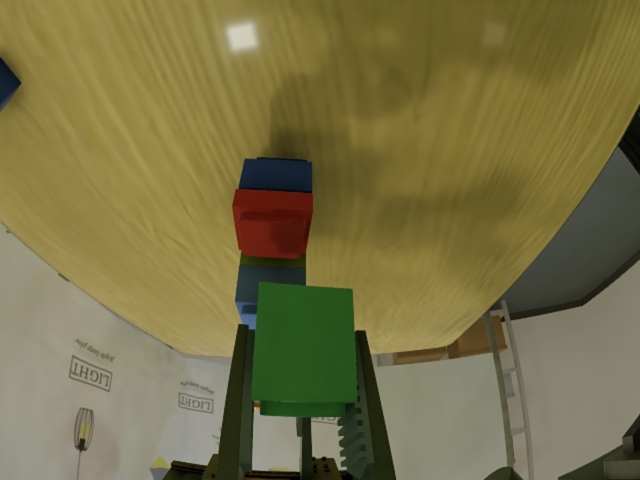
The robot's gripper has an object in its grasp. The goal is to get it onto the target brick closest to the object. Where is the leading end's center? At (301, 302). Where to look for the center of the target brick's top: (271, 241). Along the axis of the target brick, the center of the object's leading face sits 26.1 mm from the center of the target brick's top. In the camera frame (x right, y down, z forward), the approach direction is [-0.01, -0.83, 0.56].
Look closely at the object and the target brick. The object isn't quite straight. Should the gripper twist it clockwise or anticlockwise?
anticlockwise

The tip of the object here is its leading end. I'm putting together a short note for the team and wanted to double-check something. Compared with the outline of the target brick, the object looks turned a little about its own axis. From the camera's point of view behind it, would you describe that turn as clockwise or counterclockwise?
Clockwise

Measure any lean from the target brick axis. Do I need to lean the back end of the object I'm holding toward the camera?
Yes.

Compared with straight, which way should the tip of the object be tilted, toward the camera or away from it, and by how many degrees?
Away from the camera, 1.8°

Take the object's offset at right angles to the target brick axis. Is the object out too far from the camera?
Yes

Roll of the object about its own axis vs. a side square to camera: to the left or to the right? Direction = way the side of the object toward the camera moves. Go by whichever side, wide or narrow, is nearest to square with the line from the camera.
right
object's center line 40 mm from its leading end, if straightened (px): (300, 407)
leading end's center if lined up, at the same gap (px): (266, 298)
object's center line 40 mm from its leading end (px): (299, 407)
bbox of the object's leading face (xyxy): [259, 281, 352, 317]
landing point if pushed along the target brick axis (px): (302, 245)
